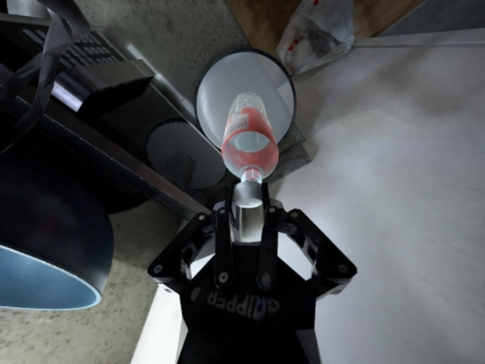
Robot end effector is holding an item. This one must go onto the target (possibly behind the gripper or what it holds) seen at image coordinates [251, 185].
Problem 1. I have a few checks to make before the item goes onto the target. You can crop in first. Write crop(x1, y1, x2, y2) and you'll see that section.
crop(190, 140, 290, 240)
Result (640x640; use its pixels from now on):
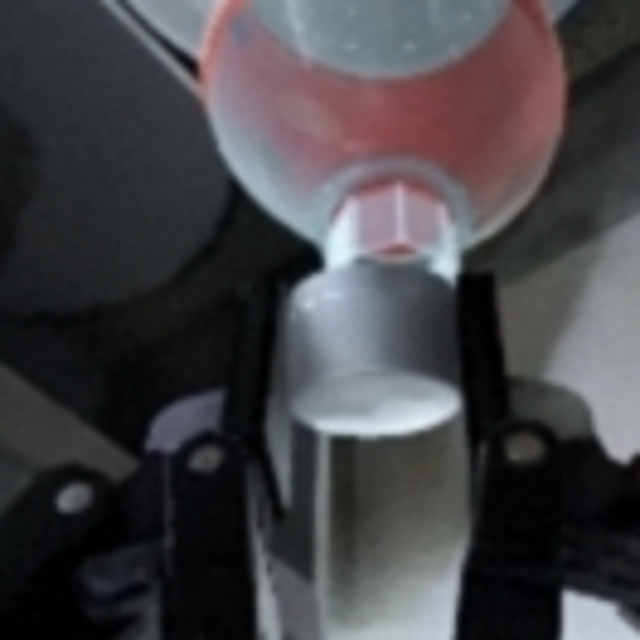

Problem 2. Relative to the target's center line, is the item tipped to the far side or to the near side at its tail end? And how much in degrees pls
21 degrees to the far side

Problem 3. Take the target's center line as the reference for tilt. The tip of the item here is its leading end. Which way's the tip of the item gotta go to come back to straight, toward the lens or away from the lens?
Away

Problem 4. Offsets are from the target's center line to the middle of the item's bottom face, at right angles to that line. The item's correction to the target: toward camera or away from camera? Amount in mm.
Away from camera, 3.0 mm.

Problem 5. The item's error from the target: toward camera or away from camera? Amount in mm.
Toward camera, 3.0 mm.

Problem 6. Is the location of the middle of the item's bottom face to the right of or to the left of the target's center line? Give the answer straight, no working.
left

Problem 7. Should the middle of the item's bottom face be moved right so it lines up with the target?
yes

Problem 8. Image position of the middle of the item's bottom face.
(372, 302)

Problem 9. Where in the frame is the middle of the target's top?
(394, 292)

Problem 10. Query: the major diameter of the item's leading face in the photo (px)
172

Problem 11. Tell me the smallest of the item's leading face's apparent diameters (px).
78

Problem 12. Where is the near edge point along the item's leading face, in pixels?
(371, 260)

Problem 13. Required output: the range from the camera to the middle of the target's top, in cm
19.0 cm

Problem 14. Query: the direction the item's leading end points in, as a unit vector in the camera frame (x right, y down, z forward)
[-0.02, -0.88, 0.48]

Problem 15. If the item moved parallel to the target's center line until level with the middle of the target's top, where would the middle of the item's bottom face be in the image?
(372, 281)

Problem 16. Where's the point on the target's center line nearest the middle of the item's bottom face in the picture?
(395, 314)
